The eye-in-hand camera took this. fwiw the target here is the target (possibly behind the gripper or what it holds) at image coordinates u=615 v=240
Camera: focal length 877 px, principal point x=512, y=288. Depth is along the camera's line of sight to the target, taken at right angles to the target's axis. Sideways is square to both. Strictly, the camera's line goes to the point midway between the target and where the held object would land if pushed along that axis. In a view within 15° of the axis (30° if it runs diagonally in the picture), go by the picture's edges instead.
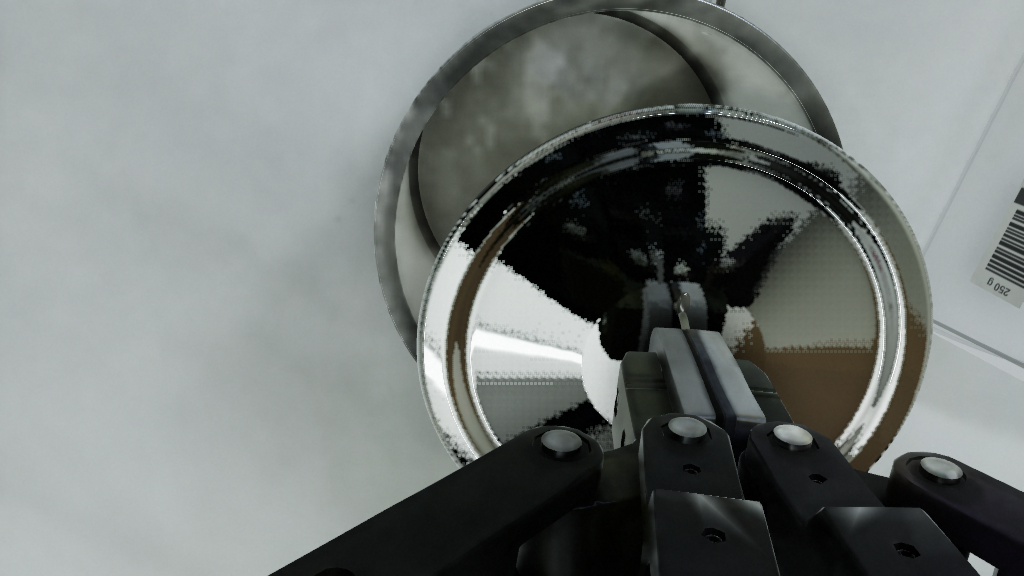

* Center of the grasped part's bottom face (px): x=670, y=355
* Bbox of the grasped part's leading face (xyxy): [419, 104, 928, 553]
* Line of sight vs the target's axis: 19 deg
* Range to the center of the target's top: 17.9 cm
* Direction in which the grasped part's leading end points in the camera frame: [0.02, -0.42, 0.91]
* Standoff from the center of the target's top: 11 mm
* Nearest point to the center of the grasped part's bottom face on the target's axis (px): x=625, y=255
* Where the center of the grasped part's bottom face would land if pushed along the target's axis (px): x=658, y=335
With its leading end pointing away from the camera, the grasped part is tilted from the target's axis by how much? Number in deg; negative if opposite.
-2
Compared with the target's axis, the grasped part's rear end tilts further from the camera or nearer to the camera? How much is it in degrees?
Further, 2 deg
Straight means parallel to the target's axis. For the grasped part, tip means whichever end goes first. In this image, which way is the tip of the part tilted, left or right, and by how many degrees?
Right, 7 degrees
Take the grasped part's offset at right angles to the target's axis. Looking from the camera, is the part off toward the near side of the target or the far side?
Far side
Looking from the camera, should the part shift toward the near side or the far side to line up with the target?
Near side
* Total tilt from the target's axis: 7 deg
